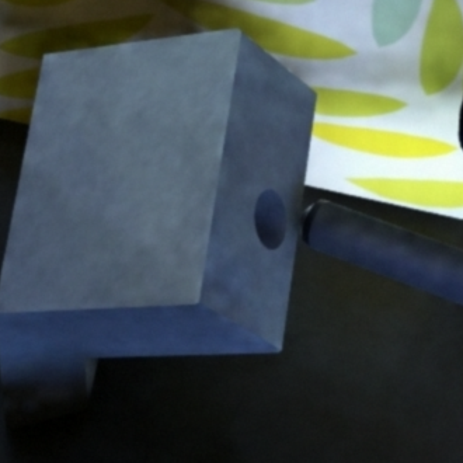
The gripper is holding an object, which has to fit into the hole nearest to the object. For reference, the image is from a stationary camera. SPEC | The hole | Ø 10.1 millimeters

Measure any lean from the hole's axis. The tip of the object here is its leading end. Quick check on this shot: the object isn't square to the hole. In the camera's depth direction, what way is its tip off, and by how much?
Toward the camera, 5°
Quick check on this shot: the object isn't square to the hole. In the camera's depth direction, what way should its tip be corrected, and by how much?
Away from the camera, 5°
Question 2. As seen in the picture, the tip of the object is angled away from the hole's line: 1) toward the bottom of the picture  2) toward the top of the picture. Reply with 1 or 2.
2
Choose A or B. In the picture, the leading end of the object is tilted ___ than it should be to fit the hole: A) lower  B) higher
B
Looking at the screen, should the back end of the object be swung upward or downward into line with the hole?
upward
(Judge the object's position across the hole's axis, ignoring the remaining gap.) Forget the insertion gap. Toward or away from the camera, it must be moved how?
Toward the camera
